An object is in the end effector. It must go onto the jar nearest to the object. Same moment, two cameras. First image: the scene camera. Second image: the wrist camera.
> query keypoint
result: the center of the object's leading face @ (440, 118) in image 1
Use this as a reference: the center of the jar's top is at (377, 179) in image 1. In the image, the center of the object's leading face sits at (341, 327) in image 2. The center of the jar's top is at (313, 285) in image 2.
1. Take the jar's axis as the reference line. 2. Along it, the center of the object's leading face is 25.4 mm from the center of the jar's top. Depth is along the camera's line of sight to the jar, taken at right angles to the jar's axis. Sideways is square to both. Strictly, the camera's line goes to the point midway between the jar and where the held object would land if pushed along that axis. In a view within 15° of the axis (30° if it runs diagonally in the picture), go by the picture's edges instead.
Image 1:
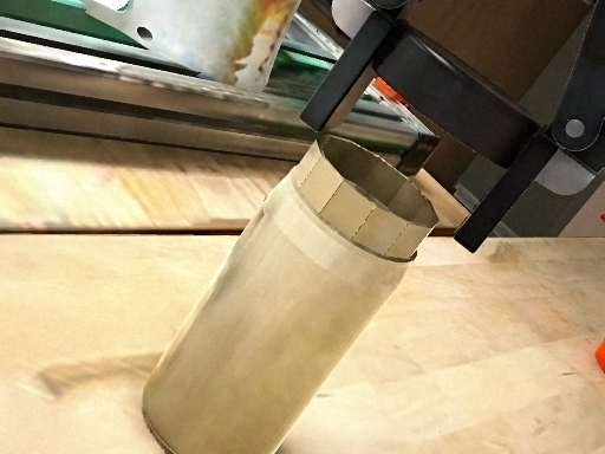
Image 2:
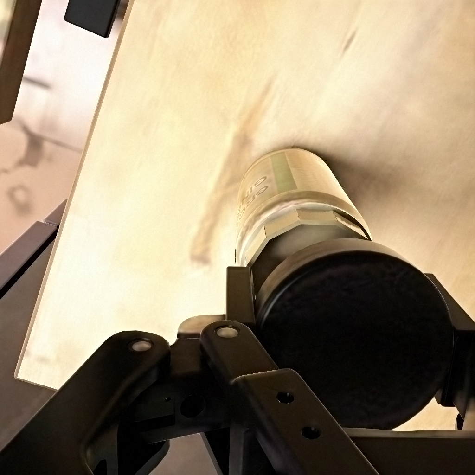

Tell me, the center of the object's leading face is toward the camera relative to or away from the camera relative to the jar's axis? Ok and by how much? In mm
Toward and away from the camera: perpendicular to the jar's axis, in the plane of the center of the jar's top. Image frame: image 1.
Toward, 0.8 mm
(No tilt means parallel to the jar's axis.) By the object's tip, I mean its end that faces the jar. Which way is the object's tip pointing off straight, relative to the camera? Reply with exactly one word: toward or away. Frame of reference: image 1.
toward
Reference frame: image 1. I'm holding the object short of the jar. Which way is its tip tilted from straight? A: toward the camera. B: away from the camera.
A
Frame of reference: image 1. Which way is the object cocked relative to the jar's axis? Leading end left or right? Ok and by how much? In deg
Left, 1°
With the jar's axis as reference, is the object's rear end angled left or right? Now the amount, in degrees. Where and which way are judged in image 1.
Right, 1°
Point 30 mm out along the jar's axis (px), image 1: (439, 96)
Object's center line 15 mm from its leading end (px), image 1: (473, 74)
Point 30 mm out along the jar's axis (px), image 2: (329, 334)
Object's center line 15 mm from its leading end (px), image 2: (354, 350)
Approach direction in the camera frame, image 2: [-0.01, -0.34, 0.94]
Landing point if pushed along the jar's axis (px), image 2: (325, 286)
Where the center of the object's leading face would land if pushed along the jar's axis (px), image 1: (388, 188)
